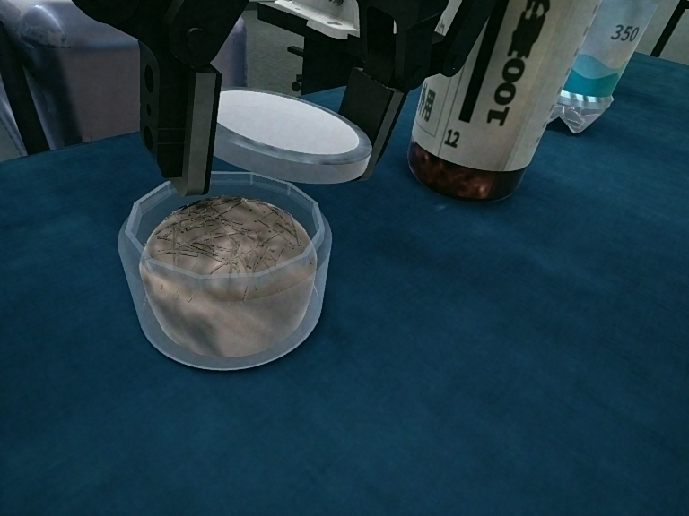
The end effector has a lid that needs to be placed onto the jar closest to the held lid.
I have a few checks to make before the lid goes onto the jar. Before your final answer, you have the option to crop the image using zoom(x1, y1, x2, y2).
zoom(20, 10, 410, 400)
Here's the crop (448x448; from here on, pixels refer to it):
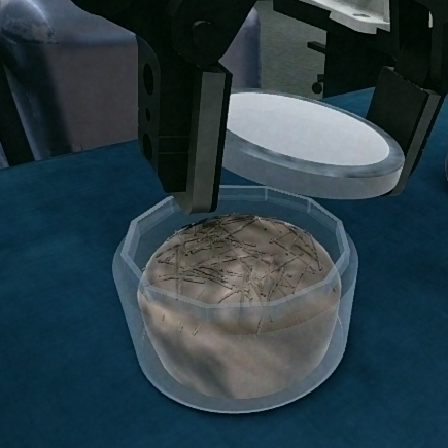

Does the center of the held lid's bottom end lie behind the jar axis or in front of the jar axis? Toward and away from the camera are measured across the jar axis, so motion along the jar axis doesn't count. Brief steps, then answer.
Leading end at [300, 148], jar at [241, 236]
Gap along the axis ≈ 9.7 mm
Pushed straight on, it lands at [299, 178]
Its miss has a component of 59.0 px away from the viewer
Scale that way ≈ 1.8 px/mm
Offset = 59.0 / 1.8 = 32.8 mm
Answer: behind

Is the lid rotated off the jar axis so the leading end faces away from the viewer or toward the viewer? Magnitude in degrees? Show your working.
Leading end at [300, 148]
10 mm back along its center line: [306, 116]
If it were straight, that would be at [301, 115]
The difference has a component of 0.6 px away from the viewer
At about 1.29 px/mm, that's 0.6 / 1.29 = 0.5 mm
Its upper end leans asin(0.5 / 10) = 3° that way, so its leading end points toward the viewer
Answer: 3° toward

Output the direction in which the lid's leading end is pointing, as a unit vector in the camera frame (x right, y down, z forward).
[-0.27, 0.79, 0.55]
